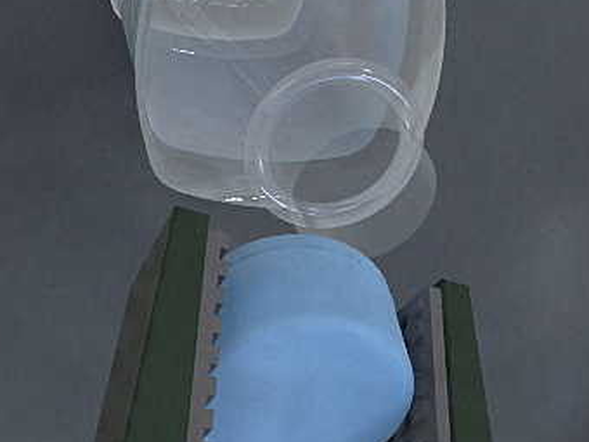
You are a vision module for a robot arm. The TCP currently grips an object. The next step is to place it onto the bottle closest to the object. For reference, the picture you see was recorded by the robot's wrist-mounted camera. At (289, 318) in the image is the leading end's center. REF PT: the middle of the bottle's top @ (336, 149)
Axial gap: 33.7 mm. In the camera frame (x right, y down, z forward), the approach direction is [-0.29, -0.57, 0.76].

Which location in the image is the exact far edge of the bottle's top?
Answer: (366, 219)
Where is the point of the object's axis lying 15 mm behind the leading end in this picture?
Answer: (301, 387)
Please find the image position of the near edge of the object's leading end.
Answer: (246, 241)
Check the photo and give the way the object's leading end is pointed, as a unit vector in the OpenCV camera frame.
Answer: [-0.17, -0.61, 0.77]
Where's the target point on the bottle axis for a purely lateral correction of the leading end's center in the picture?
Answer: (398, 252)
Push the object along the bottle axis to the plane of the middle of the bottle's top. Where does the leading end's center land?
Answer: (245, 205)
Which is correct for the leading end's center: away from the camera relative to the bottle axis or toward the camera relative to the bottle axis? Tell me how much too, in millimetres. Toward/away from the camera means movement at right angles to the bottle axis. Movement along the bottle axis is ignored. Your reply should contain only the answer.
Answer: Away, 2.2 mm
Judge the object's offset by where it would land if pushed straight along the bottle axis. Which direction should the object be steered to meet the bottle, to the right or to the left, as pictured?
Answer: It should be steered to the right.
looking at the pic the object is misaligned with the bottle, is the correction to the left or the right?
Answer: to the right
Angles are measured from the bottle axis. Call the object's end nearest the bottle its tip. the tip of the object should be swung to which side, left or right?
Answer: left
